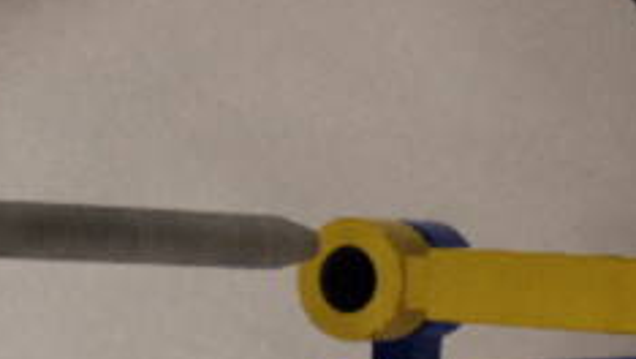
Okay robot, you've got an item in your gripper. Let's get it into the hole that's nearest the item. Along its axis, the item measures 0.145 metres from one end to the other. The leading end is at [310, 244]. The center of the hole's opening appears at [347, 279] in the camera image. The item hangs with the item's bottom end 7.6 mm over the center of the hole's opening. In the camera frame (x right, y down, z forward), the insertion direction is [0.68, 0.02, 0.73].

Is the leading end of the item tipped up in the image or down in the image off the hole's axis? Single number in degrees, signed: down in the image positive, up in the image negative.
+2
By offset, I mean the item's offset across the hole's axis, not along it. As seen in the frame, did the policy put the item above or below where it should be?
Above
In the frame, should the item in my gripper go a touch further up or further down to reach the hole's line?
down
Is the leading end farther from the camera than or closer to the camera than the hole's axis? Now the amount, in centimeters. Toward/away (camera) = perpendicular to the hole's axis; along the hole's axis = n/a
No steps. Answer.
0.00 cm
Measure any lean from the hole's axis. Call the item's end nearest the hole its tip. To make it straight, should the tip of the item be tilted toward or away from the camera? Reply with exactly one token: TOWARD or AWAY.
AWAY
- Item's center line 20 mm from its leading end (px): [164, 237]
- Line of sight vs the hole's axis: 33 degrees
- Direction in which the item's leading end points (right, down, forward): [0.86, 0.05, 0.52]
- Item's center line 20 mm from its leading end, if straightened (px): [202, 242]
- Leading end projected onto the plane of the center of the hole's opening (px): [347, 244]
